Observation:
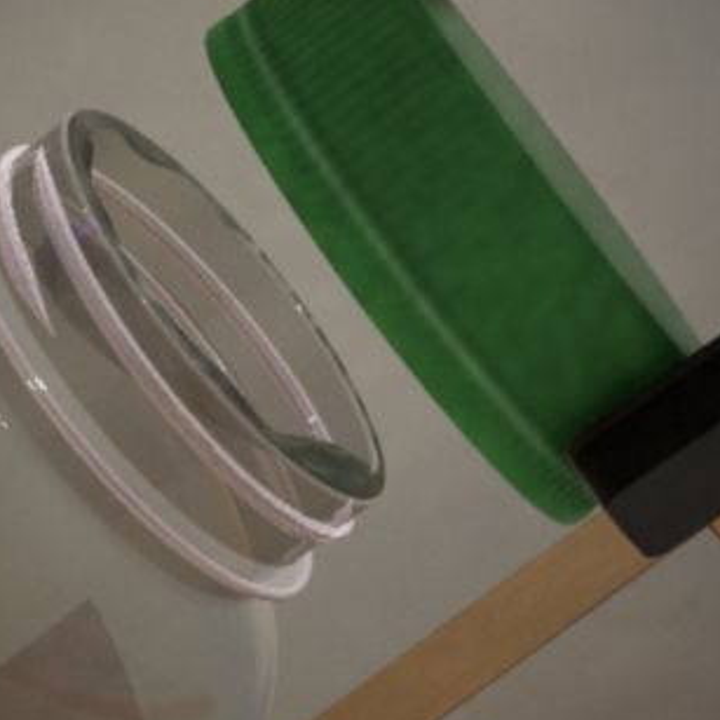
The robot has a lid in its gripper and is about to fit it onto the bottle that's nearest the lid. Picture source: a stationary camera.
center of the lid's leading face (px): [391, 275]
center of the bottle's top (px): [230, 301]
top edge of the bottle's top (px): [77, 106]
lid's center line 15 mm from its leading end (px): [519, 182]
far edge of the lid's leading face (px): [416, 250]
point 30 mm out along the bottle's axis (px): [468, 112]
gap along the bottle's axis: 15 mm
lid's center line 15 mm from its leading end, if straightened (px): [515, 179]

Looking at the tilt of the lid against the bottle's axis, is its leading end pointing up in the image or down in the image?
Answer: up

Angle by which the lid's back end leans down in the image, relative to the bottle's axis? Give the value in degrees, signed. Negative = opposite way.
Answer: 2

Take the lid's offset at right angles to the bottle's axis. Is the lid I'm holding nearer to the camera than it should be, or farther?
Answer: It's nearer than it should be.

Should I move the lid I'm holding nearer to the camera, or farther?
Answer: I should move it farther.
